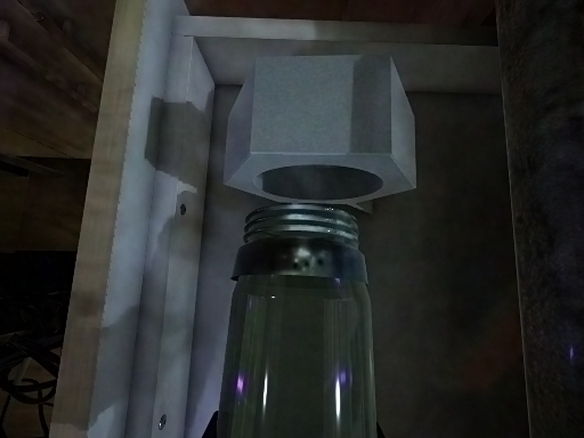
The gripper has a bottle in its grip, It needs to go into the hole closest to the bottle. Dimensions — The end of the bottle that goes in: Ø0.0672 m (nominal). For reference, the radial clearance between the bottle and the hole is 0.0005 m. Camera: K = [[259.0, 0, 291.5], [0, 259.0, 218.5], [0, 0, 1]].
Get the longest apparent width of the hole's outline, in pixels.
130 px

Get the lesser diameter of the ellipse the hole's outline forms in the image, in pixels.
36 px

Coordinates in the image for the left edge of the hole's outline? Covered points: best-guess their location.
[254, 185]

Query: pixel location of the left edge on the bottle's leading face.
[246, 222]

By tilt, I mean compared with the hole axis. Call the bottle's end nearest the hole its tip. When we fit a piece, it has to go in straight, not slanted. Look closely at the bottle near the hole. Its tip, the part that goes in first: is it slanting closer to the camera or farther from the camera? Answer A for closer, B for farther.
B

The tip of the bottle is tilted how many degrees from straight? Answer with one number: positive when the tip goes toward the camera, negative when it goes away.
-11°

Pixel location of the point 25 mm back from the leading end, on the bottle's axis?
[299, 269]

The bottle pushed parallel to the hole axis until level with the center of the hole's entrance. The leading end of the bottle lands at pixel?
[302, 189]

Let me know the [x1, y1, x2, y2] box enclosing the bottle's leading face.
[245, 202, 358, 238]

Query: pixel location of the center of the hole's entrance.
[316, 186]

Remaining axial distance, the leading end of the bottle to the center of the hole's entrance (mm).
19.9 mm

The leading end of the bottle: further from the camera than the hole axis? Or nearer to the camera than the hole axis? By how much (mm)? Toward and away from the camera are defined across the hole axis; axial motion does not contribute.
Can't tell exactly from this view: somewhere between 2.0 mm further and 12.0 mm further. A closer look or another angle would help.

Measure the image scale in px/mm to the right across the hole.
1.8
